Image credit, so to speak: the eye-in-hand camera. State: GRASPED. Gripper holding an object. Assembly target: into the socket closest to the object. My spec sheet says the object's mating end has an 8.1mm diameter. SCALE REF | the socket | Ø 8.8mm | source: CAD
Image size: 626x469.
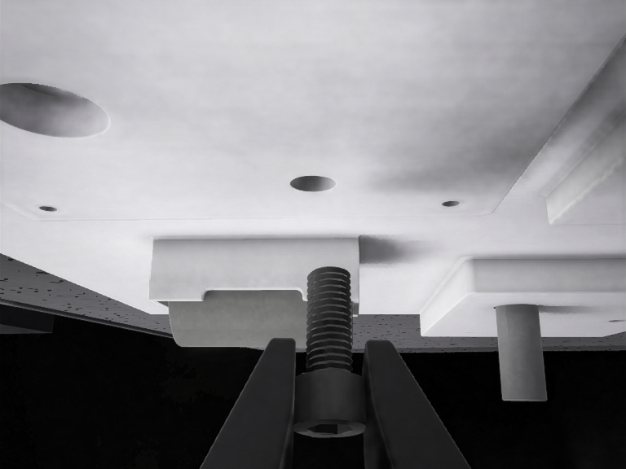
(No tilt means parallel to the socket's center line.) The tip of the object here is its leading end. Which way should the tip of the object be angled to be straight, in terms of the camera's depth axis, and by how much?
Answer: Toward the camera, 16°

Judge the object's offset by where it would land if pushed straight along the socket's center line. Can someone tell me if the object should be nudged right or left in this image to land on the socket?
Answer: It should be nudged left.

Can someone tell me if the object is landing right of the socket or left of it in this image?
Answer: It's landing right of it.

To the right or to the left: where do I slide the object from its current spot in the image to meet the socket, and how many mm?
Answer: To the left, 3.1 mm
